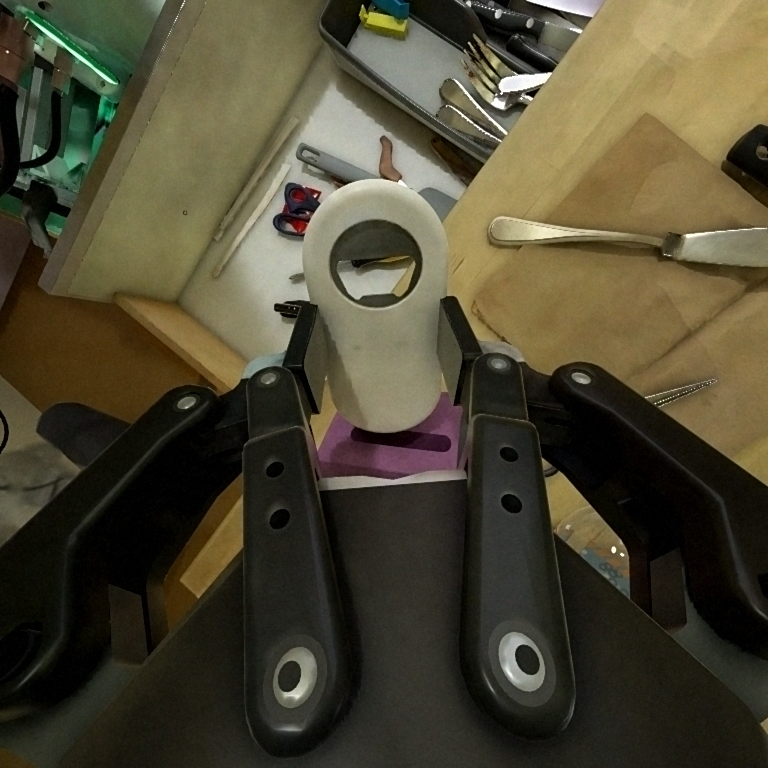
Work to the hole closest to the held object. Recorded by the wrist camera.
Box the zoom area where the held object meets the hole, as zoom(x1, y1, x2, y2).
zoom(210, 90, 660, 540)
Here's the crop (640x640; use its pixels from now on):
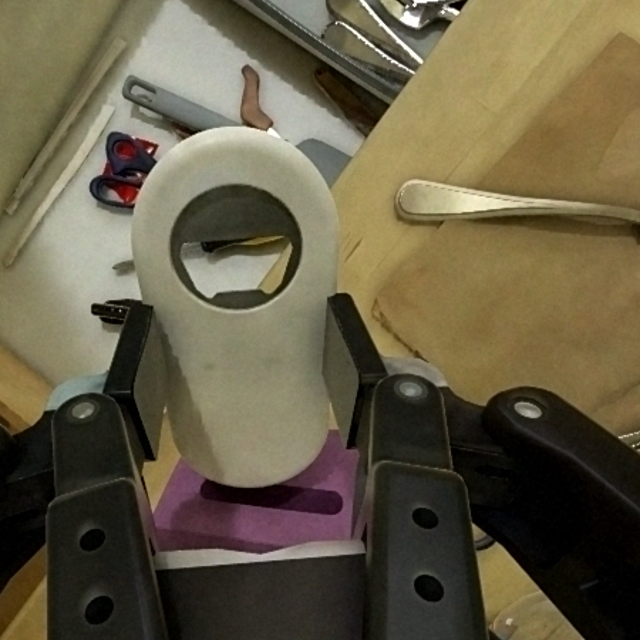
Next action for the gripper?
Tilt the held object's rear end 2.0° toward the camera, pivoting on its leading end. Roll it 13.9° clockwise, as seen from its rear end. Shift the held object 5 mm right. Then push it straight in.
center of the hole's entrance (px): (269, 495)
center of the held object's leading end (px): (254, 483)
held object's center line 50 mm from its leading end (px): (244, 358)
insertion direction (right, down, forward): [0.08, 0.78, 0.62]
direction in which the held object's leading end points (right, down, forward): [0.07, 0.80, 0.59]
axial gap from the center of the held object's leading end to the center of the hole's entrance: 7 mm
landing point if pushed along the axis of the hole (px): (255, 496)
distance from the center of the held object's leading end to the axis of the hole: 5 mm
